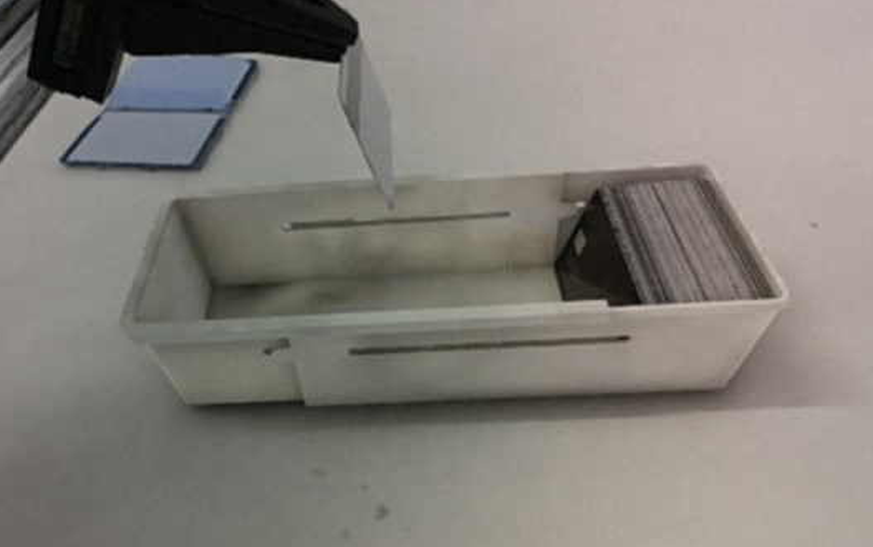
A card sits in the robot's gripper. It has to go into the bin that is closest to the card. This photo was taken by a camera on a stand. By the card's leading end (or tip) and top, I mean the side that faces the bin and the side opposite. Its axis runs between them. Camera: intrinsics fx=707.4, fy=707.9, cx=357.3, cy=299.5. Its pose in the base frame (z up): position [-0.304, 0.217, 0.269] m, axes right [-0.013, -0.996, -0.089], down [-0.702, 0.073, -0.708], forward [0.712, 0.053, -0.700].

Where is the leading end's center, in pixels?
[391, 157]
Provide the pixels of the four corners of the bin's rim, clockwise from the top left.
[175, 197], [708, 163], [788, 298], [131, 330]
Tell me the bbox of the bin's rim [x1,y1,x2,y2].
[131, 163, 788, 330]
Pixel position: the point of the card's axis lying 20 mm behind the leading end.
[374, 118]
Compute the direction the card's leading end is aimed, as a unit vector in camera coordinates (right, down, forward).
[0.38, 0.69, 0.62]
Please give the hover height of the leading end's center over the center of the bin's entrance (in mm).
35.1 mm
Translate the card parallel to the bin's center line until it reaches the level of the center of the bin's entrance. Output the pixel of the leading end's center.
[395, 220]
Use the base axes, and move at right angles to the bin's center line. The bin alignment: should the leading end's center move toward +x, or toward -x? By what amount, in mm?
-x, 17.2 mm
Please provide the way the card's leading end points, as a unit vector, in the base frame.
[-0.05, -0.29, -0.95]
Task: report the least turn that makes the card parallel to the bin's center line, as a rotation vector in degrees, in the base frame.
[17, -3, 0]
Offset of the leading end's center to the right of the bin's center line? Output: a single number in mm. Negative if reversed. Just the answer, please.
-20.5
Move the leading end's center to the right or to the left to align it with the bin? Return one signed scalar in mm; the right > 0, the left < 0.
20.5
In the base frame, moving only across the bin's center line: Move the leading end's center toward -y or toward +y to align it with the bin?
-y
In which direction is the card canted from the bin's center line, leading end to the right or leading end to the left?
Right
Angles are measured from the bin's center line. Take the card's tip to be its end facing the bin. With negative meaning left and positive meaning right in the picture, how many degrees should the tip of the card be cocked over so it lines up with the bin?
-17°
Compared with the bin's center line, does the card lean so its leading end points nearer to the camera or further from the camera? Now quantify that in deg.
Nearer, 2°
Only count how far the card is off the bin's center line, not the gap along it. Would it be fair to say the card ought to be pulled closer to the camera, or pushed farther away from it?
pulled
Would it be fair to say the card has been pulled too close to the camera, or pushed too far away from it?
pushed
